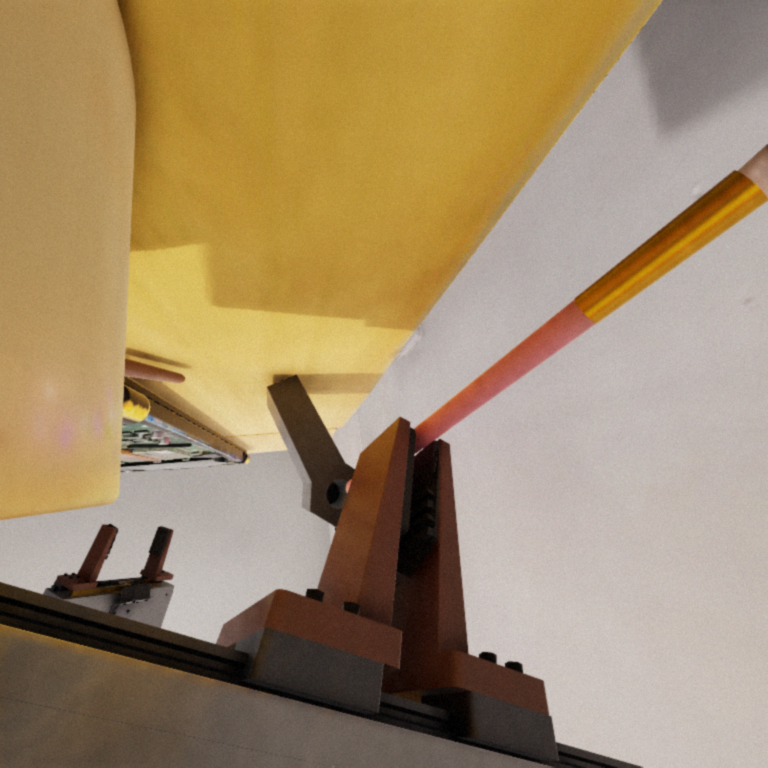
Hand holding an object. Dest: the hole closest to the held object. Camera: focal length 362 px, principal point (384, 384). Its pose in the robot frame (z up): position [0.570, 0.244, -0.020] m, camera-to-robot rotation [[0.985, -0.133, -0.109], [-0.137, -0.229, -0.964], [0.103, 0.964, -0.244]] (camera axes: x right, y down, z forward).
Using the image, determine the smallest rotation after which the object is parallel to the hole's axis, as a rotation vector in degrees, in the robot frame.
[17, -8, 19]

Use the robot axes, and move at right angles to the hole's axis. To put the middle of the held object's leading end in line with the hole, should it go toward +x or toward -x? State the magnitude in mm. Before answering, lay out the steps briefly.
Move to the right ≈ -4.2 mm, along [0.90, -0.43, 0.11]
Move toward the bottom of the picture ≈ 1.5 mm, along [-0.10, 0.05, 0.99]
x: -4.2 × 0.9 + 1.5 × -0.1 = -3.9 mm
Final answer: 3.9 mm -x

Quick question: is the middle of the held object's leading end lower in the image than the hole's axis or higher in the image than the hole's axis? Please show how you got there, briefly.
Leading end at (350, 490), hole at (339, 493)
Gap along the axis ≈ 1.5 mm
Pushed straight in, it lands at (349, 490)
Its miss has a component of 3.6 px toward the top of the picture
Scale that way ≈ 2.45 px/mm
Offset = 3.6 / 2.45 = 1.5 mm
Final answer: Higher

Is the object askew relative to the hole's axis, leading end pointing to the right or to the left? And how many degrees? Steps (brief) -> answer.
Leading end at (350, 490)
50 mm back along its center line: (421, 436)
If it were straight, that would be at (385, 491)
The difference has a component of 41.8 px to the right
At about 2.96 px/mm, that's 41.8 / 2.96 = 14.1 mm
Its tail end leans asin(14.1 / 50) = 16° that way, so its leading end points to the left
Final answer: 16° left

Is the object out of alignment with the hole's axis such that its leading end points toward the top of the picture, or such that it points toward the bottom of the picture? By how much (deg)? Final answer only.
20° down

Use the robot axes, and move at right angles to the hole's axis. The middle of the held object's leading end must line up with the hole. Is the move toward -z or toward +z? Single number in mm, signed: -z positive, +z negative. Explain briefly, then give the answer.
Move to the right ≈ -4.2 mm, along [0.90, -0.43, 0.11]
Move toward the bottom of the picture ≈ 1.5 mm, along [-0.10, 0.05, 0.99]
z: -4.2 × 0.11 + 1.5 × 0.99 = 1.0 mm
Final answer: -1.0

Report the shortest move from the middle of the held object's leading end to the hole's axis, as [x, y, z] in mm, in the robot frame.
[-3.9, 1.8, 1.0]

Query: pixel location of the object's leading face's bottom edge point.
(351, 497)

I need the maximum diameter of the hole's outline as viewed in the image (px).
28

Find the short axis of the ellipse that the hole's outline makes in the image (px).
27

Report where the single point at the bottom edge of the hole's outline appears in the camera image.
(339, 508)

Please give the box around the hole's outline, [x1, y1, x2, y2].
[326, 480, 353, 507]

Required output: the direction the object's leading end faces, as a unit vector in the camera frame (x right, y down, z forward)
[-0.54, 0.55, 0.64]

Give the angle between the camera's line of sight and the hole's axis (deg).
11

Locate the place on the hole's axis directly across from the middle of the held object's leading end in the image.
(340, 493)
